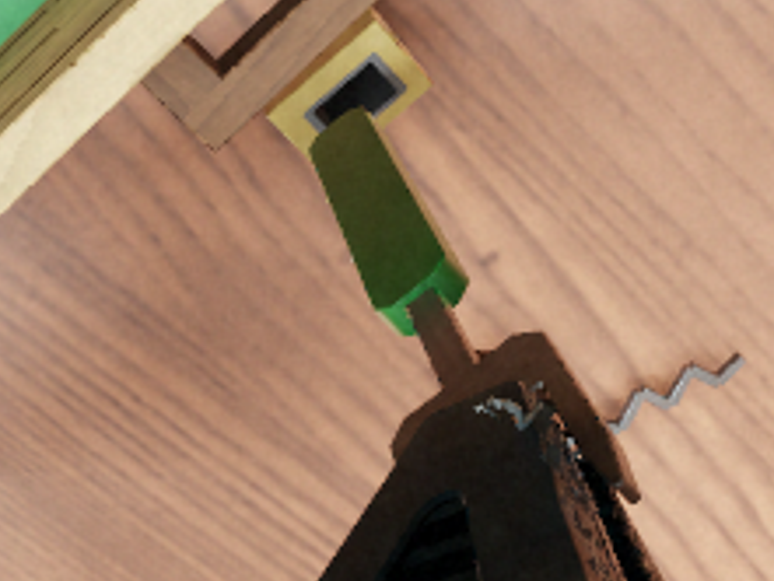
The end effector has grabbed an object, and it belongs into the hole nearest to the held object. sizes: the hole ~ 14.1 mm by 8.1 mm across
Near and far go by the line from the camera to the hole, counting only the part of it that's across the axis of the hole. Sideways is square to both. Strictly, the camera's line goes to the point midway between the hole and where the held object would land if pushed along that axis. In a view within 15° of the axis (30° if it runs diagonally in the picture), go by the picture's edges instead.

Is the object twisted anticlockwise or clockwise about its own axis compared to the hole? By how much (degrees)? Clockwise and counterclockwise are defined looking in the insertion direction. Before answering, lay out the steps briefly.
Across its leading end, its midline runs from (320, 153) to (365, 116)
Matched to the hole, that would run from (320, 153) to (365, 115)
So it's rolled about 2° clockwise
Final answer: clockwise, 2°
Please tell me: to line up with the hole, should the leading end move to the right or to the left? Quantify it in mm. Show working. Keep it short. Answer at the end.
Leading end at (342, 134), hole at (355, 101)
Gap along the axis ≈ 15.1 mm
Pushed straight in, it lands at (327, 105)
Its miss has a component of 26.4 px to the left
Scale that way ≈ 5.55 px/mm
Offset = 26.4 / 5.55 = 4.8 mm
Final answer: right, 4.8 mm
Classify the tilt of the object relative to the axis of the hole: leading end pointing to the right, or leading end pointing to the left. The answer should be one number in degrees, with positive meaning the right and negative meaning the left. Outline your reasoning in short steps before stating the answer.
Leading end at (342, 134)
50 mm back along its center line: (406, 264)
If it were straight, that would be at (412, 264)
The difference has a component of 4.6 px to the left
At about 7.38 px/mm, that's 4.6 / 7.38 = 0.6 mm
Its tail end leans asin(0.6 / 50) = 1° that way, so its leading end points to the right
Final answer: 1
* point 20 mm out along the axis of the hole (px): (379, 141)
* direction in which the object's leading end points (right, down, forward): [-0.16, -0.24, 0.96]
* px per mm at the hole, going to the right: 5.5
